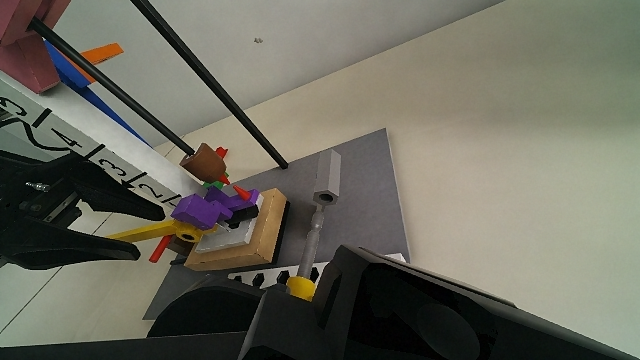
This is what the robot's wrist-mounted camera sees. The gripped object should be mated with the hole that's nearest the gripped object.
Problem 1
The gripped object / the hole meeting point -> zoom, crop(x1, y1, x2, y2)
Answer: crop(260, 170, 360, 270)
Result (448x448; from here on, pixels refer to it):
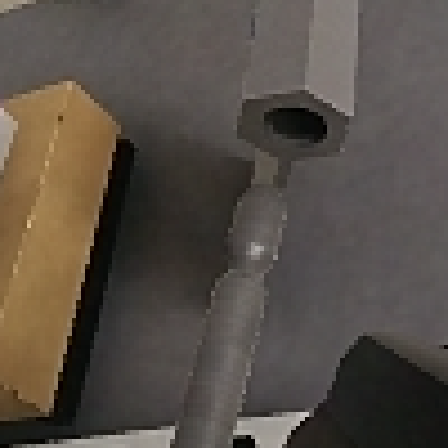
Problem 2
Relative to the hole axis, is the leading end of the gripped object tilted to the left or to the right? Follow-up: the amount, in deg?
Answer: 6 degrees right
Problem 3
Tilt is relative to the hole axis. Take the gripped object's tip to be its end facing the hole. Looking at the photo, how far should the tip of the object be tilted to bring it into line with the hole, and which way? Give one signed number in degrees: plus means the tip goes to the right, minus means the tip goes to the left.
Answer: -6°
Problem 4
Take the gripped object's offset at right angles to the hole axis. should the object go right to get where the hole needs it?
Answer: yes
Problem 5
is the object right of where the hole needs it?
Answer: no
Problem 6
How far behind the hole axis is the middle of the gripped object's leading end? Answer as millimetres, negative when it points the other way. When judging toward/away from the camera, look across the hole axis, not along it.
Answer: 3
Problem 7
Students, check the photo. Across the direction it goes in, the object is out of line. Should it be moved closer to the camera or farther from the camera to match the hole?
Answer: Closer
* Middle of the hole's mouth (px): [293, 127]
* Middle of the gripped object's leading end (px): [266, 190]
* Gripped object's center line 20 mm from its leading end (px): [235, 310]
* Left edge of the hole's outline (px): [259, 123]
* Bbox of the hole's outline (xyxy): [259, 106, 327, 147]
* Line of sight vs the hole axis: 53 degrees
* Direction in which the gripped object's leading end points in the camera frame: [0.20, -0.68, 0.70]
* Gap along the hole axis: 10 mm
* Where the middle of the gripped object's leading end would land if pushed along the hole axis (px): [272, 136]
